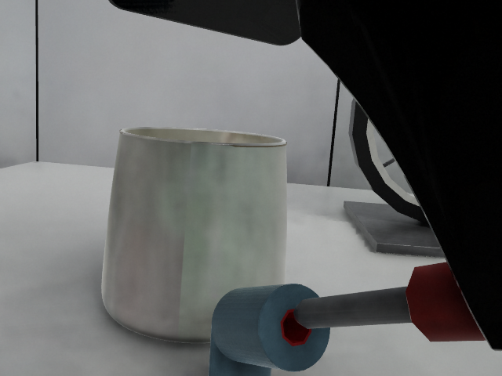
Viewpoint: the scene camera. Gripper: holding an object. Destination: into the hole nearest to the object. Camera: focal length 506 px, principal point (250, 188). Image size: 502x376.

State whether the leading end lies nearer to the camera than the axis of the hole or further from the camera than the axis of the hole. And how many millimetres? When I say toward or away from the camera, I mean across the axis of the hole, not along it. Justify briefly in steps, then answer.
Leading end at (299, 314), hole at (296, 326)
Gap along the axis ≈ 4.1 mm
Pushed straight in, it lands at (292, 314)
Its miss has a component of 4.2 px nearer to the camera
Scale that way ≈ 2.85 px/mm
Offset = 4.2 / 2.85 = 1.5 mm
So: Nearer, 1.5 mm
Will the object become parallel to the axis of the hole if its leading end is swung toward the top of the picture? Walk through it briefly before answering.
Leading end at (299, 314)
50 mm back along its center line: (454, 299)
If it were straight, that would be at (436, 316)
The difference has a component of 17.5 px toward the top of the picture
At about 4.94 px/mm, that's 17.5 / 4.94 = 3.5 mm
Its back end leans asin(3.5 / 50) = 4° that way, so its leading end points toward the bottom of the picture
So: Yes
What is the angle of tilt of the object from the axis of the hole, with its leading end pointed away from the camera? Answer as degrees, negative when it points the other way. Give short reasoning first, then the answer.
If it were straight, the object would be seen about 34° from end-on
It's seen about 41° from end-on
Its back end leans 41 - 34 = 7° further from the camera, so its leading end points nearer to the camera
So: -7
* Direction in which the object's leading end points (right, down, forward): [-0.58, 0.25, 0.77]
